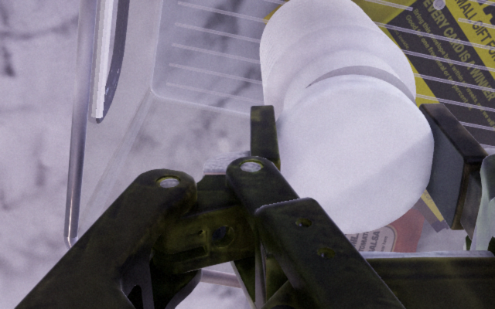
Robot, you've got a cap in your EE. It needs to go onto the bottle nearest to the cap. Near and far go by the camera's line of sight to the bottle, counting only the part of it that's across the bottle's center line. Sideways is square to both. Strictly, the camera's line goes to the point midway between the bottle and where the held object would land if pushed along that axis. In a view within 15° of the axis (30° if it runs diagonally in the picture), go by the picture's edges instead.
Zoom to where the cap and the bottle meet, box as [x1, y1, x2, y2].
[220, 20, 460, 260]
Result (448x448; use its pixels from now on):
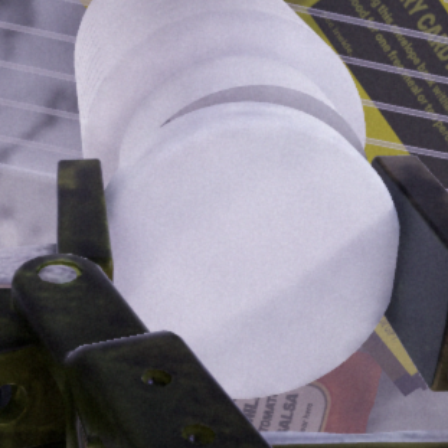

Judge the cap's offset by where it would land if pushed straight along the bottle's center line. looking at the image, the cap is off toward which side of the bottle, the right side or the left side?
the left side

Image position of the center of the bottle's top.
[248, 203]

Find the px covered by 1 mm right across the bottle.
6.1

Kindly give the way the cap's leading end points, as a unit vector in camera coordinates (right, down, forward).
[-0.01, -0.39, 0.92]

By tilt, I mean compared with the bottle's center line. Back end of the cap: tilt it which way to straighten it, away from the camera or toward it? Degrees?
Away from the camera, 3.0°

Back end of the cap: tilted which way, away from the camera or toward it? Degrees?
Toward the camera, 3.0°

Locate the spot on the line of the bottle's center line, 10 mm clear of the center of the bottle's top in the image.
[259, 228]

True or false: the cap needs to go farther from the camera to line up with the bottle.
False

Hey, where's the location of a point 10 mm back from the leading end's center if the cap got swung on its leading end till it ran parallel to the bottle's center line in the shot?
[247, 269]

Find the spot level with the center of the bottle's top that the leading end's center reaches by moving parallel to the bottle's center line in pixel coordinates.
[229, 224]

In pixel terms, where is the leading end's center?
[236, 241]

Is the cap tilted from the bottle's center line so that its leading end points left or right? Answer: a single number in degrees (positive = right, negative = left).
-1.4

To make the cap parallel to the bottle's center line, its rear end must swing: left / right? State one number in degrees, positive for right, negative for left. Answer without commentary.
-1.4
